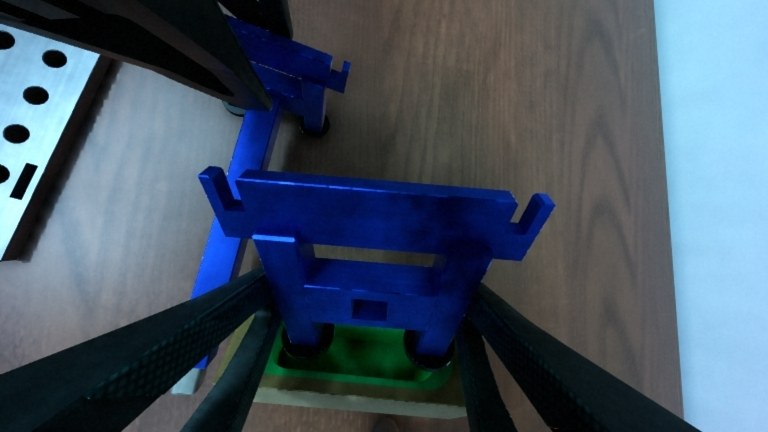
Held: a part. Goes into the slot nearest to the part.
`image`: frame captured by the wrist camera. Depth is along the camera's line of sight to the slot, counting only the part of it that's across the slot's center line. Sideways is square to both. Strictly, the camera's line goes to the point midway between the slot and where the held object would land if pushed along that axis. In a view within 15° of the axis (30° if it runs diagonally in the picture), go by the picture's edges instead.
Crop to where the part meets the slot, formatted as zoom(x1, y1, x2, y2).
zoom(190, 62, 560, 432)
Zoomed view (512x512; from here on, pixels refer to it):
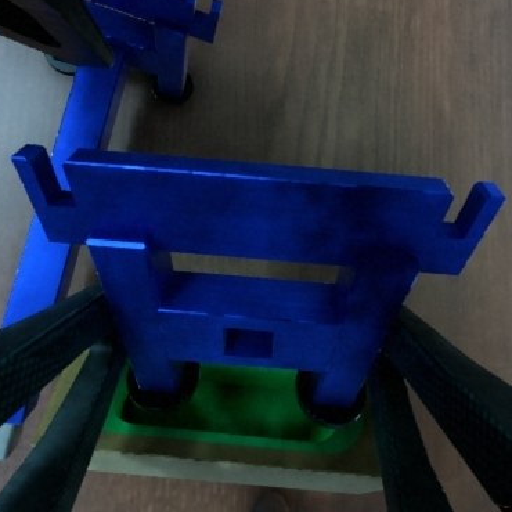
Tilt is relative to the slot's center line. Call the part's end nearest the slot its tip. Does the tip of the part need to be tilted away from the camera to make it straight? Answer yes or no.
yes
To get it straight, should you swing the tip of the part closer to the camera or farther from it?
farther
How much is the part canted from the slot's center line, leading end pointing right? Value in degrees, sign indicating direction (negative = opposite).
+10
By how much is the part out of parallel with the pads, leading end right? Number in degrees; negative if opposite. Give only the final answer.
0
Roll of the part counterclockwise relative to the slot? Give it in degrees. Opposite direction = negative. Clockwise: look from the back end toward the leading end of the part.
-1
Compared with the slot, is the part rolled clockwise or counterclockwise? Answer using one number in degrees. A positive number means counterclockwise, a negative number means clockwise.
-1
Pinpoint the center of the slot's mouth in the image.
(229, 389)
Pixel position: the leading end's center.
(247, 384)
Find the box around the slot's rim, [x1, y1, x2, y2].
[108, 342, 341, 441]
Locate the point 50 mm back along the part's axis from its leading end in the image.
(253, 282)
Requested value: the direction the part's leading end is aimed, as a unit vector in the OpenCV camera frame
[-0.07, 0.77, 0.63]
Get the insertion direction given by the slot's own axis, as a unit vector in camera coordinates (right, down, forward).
[-0.19, 0.65, 0.73]
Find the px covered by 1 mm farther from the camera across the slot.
3.3
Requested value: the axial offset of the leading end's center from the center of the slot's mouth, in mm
7 mm
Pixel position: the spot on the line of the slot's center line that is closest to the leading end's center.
(232, 383)
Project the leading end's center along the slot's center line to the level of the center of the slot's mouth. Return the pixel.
(244, 390)
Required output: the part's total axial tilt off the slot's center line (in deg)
11°
